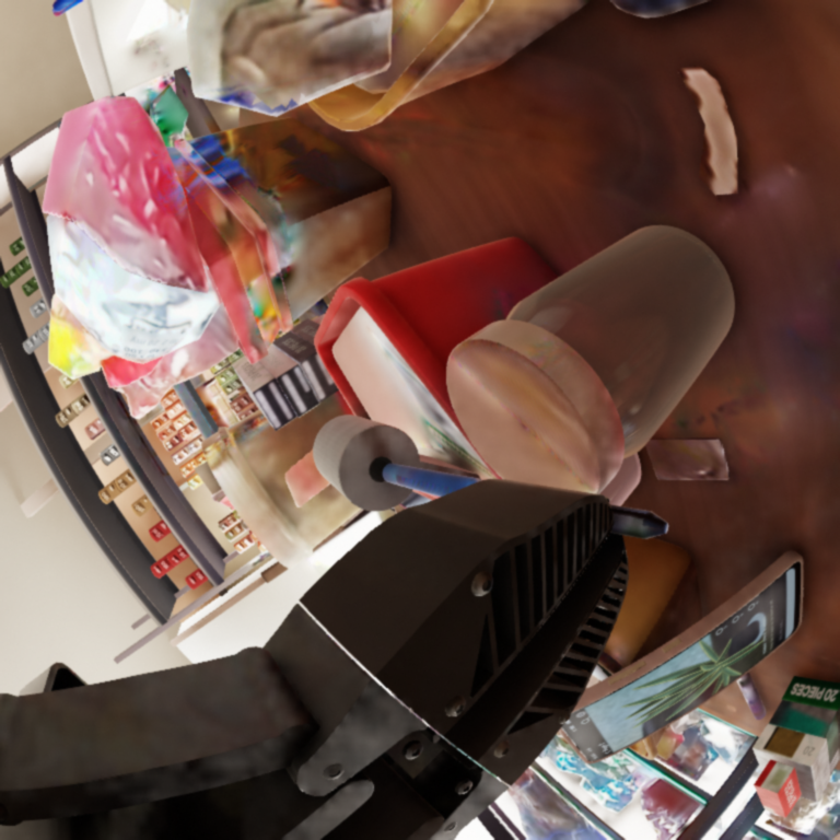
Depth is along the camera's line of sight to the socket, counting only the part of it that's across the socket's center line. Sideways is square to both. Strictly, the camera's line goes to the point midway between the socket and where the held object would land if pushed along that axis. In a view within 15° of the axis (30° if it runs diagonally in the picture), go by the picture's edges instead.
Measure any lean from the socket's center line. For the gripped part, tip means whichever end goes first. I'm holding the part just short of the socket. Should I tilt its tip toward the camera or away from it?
Away from the camera.
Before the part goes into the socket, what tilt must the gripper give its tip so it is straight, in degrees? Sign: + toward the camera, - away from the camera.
-3.9°
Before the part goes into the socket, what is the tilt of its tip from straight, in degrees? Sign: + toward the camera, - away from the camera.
+3.9°
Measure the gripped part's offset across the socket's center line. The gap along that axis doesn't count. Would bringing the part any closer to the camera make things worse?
No
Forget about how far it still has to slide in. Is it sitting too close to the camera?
No
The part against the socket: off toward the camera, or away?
away
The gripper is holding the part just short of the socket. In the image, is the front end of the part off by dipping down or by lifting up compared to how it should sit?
down
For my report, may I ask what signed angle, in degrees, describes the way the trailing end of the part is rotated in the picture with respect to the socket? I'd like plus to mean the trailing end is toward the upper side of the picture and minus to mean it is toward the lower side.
+8.1°
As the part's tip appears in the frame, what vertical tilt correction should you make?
Tip tilted up
